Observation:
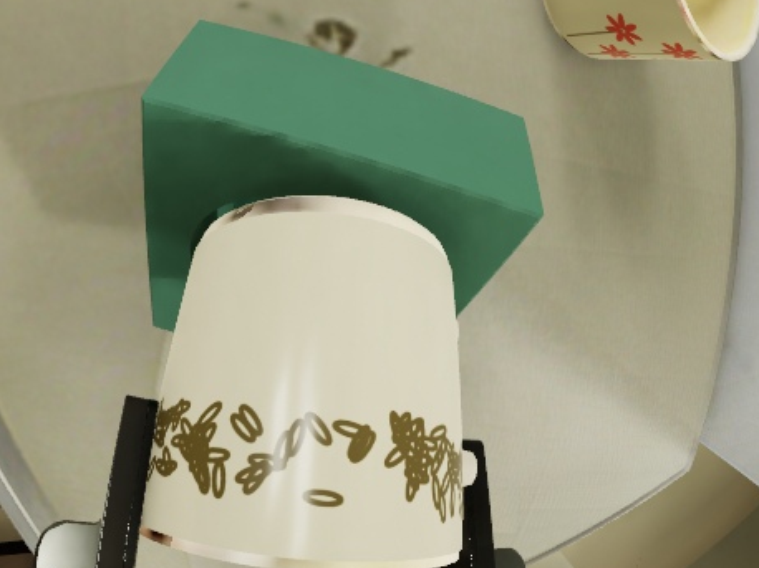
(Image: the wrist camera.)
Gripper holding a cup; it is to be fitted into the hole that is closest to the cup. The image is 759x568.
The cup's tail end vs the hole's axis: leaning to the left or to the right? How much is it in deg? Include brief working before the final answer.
Leading end at [323, 257]
50 mm back along its center line: [304, 466]
If it were straight, that would be at [279, 455]
The difference has a component of 29.1 px to the right
At about 4.93 px/mm, that's 29.1 / 4.93 = 5.9 mm
Its tail end leans asin(5.9 / 50) = 7° that way, so its leading end points to the left
Final answer: Right, 7 degrees

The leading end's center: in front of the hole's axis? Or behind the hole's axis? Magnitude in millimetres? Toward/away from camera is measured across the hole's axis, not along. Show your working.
Leading end at [323, 257], hole at [302, 279]
Gap along the axis ≈ 6.1 mm
Pushed straight in, it lands at [327, 238]
Its miss has a component of 45.5 px toward the viewer
Scale that way ≈ 2.24 px/mm
Offset = 45.5 / 2.24 = 20.3 mm
Final answer: In front, 20.3 mm

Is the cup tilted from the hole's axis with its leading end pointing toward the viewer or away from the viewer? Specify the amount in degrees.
Toward, 10 degrees

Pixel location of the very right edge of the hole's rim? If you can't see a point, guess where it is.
[416, 304]

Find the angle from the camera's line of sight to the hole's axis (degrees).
56 degrees

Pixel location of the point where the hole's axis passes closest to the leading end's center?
[298, 297]
